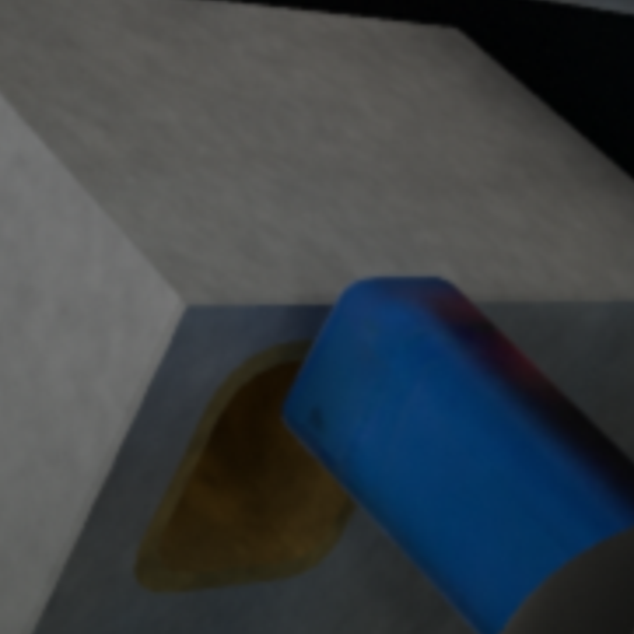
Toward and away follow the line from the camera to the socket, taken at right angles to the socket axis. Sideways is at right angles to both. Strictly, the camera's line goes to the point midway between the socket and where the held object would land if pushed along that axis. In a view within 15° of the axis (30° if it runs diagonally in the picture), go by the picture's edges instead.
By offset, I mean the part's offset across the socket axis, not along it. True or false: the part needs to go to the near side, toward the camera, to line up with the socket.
False

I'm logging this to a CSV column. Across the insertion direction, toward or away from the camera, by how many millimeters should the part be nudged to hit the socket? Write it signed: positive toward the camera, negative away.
-6.8

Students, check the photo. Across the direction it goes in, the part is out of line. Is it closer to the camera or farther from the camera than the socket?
Closer

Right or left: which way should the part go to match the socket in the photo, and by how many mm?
Left, 9.6 mm

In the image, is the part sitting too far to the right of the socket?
Yes

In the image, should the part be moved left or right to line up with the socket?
Left
